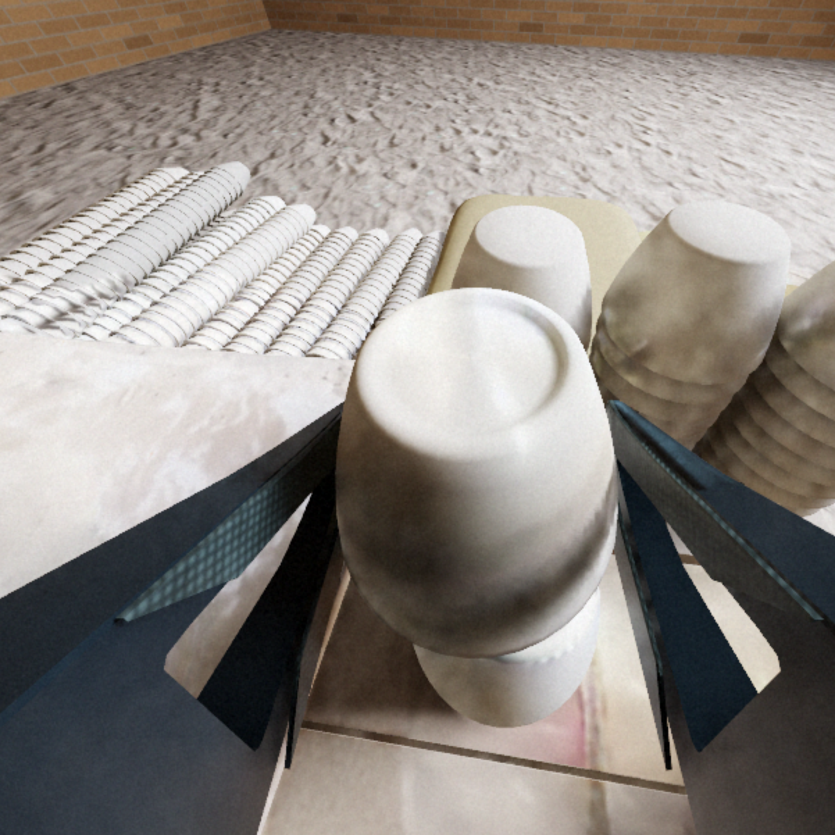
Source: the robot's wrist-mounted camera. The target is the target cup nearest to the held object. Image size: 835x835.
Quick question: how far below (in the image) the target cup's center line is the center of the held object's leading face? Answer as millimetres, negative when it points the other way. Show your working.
Lower end at [478, 481], target cup at [510, 560]
Gap along the axis ≈ 23.6 mm
Pushed straight on, it lands at [479, 510]
Its miss has a component of 49.6 px toward the top of the picture
Scale that way ≈ 3.83 px/mm
Offset = 49.6 / 3.83 = 13.0 mm
=> -13.0
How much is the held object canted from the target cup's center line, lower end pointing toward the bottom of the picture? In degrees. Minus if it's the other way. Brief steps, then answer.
Lower end at [478, 481]
30 mm back along its center line: [473, 412]
If it were straight, that would be at [477, 426]
The difference has a component of 14.4 px toward the top of the picture
At about 4.46 px/mm, that's 14.4 / 4.46 = 3.2 mm
Its tail end leans asin(3.2 / 30) = 6° that way, so its lower end points toward the bottom of the picture
=> +6
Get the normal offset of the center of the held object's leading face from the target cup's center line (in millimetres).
15.7
